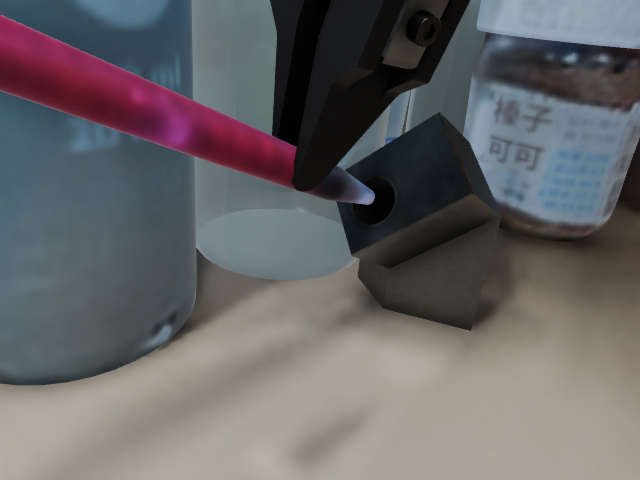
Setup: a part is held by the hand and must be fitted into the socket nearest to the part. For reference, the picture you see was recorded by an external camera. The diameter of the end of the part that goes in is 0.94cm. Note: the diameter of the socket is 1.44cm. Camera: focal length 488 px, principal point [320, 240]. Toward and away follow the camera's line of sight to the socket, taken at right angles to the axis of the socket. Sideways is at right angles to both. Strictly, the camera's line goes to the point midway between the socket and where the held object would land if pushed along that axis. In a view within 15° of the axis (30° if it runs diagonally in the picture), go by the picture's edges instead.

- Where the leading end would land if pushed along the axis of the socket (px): [374, 200]
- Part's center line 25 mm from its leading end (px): [314, 176]
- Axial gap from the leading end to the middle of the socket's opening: 3 mm
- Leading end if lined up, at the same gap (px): [367, 198]
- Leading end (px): [368, 197]
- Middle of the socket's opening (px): [373, 201]
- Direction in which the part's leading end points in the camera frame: [0.62, 0.15, 0.77]
